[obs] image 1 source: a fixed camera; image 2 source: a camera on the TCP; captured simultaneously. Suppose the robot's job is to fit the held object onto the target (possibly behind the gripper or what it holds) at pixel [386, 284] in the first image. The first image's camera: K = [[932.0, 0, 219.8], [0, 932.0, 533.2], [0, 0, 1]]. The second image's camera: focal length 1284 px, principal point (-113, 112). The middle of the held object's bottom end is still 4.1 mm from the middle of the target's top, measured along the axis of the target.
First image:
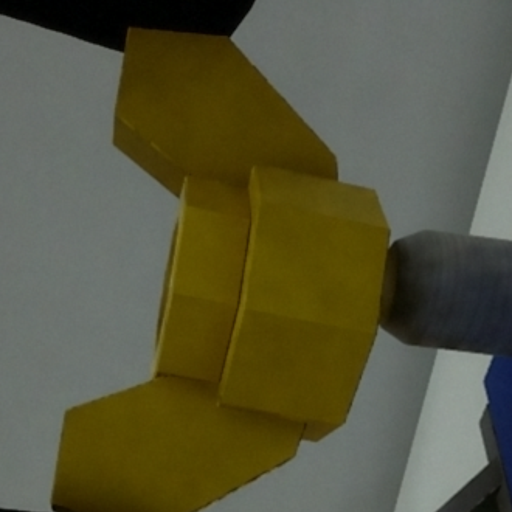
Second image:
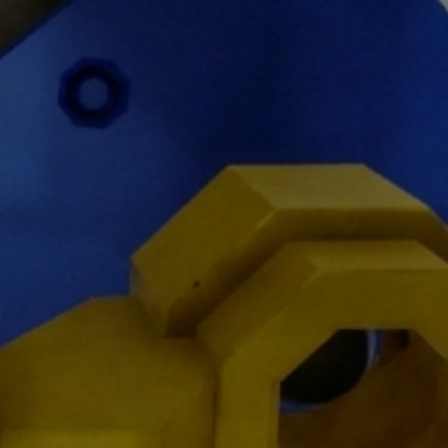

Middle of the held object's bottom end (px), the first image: (348, 321)
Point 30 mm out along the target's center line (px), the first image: (175, 258)
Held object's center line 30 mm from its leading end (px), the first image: (145, 281)
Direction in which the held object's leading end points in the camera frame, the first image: [0.98, 0.16, 0.14]
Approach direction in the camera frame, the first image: [0.99, 0.11, 0.06]
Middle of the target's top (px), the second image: (313, 352)
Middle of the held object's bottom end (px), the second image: (285, 317)
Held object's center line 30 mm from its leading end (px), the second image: (390, 439)
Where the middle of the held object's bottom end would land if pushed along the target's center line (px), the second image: (275, 307)
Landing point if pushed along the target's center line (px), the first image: (375, 324)
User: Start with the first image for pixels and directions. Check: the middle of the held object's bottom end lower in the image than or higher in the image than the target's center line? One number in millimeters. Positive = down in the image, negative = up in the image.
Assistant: 6
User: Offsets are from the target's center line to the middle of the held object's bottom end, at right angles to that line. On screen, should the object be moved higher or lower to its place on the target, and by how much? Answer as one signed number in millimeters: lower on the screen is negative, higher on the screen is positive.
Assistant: +6 mm
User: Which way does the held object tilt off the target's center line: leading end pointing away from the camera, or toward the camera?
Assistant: Away
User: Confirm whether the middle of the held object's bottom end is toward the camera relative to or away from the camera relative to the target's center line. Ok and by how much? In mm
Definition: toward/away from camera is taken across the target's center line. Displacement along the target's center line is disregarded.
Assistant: Away, 3 mm
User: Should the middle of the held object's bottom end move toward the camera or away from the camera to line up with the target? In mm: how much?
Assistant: Toward, 3 mm
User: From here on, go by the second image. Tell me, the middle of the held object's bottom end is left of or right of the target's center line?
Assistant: Left
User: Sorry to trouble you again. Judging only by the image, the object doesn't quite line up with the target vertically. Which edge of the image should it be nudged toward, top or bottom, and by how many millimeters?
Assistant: Bottom, 5 mm
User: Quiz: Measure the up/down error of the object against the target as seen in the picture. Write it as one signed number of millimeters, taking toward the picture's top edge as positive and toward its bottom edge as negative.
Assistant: +5 mm
